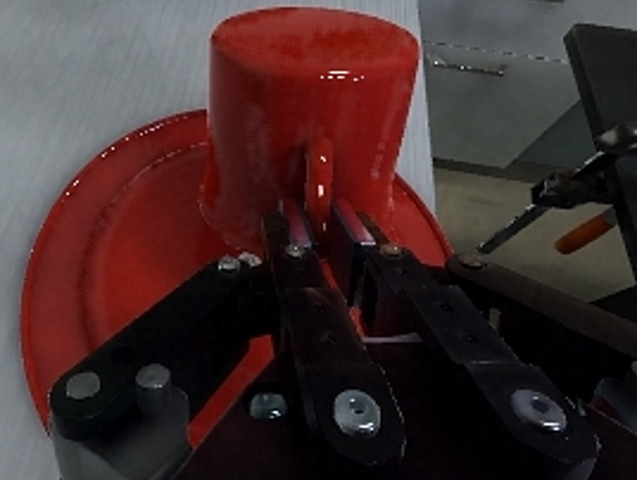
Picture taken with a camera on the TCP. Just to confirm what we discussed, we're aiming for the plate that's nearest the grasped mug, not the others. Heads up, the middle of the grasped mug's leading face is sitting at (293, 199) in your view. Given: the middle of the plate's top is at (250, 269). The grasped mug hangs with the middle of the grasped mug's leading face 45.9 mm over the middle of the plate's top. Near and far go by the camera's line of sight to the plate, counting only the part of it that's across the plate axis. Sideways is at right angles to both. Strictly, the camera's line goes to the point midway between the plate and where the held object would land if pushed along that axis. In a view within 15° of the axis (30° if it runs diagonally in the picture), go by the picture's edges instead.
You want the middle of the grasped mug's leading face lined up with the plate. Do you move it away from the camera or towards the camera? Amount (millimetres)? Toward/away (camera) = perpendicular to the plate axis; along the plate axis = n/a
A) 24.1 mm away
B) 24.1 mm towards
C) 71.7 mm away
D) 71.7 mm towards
B
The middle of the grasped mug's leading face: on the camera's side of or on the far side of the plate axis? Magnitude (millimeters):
Far side, 24.1 mm
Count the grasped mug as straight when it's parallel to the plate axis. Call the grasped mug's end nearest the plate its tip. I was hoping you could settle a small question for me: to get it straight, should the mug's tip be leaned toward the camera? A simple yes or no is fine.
No
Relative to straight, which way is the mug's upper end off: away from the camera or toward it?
Its upper end is off away from the camera.
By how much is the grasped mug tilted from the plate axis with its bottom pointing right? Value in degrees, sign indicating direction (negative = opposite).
11
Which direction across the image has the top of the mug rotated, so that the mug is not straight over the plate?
Left
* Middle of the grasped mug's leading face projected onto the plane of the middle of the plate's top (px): (278, 237)
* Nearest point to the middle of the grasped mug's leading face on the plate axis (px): (261, 236)
